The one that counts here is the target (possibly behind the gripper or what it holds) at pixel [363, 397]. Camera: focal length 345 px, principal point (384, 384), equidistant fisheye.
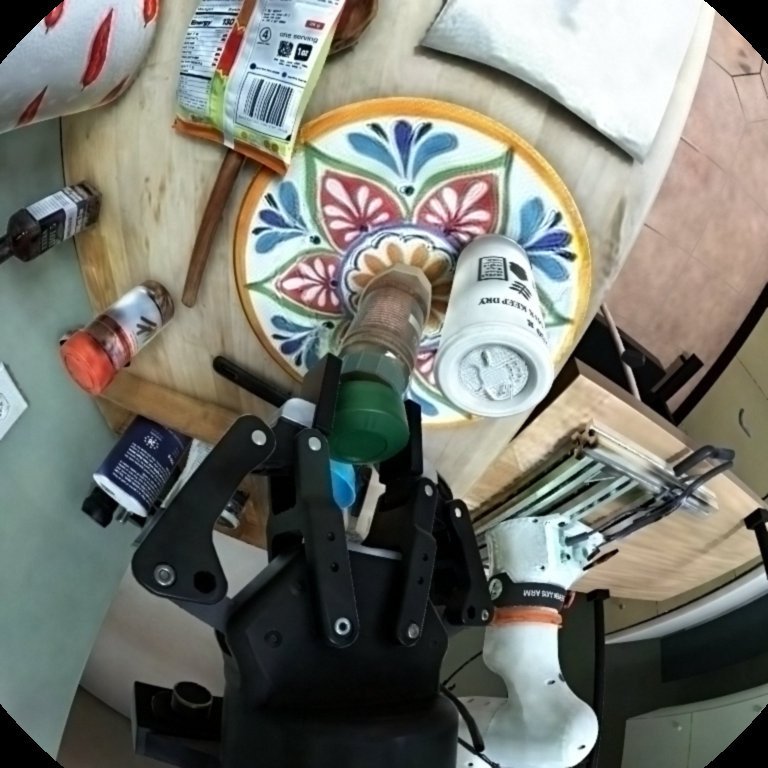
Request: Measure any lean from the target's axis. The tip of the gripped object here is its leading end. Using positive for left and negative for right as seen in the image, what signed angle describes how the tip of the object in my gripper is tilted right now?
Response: 15°

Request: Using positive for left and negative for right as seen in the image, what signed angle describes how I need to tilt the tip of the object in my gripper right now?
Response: -15°
